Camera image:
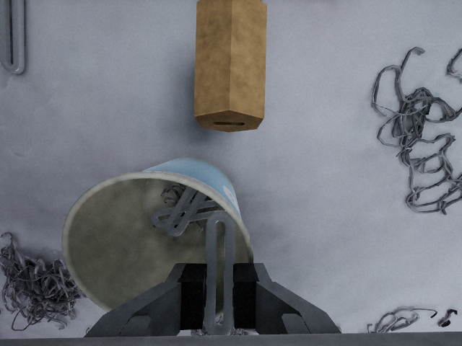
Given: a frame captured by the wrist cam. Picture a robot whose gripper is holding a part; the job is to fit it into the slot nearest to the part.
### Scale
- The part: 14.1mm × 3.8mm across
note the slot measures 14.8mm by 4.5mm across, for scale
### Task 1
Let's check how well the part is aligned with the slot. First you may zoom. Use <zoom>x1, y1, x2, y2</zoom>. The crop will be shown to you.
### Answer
<zoom>130, 96, 380, 346</zoom>
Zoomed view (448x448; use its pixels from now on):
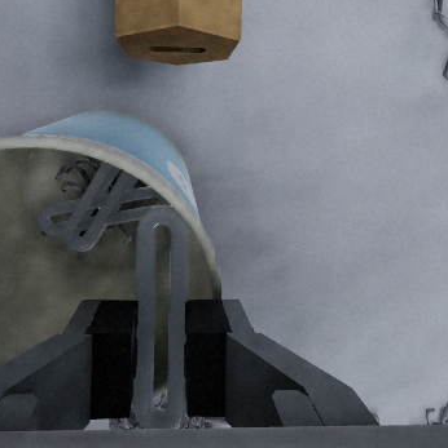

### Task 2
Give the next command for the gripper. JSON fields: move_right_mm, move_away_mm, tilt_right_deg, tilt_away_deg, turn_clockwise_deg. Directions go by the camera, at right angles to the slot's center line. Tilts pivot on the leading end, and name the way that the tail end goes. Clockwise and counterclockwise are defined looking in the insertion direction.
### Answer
{"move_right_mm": 2.6, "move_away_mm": -0.6, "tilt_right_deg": 0, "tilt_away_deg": 1, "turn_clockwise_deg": 10}

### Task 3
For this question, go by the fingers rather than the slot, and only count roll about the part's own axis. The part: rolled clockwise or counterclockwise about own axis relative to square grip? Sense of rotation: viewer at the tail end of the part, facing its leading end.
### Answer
counterclockwise
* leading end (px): x=164, y=205
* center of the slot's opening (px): x=177, y=49
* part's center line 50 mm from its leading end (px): x=160, y=394
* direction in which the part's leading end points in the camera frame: [0.02, -1.00, 0.02]
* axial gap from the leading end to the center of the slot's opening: 4.17 cm
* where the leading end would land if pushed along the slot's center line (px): x=167, y=50
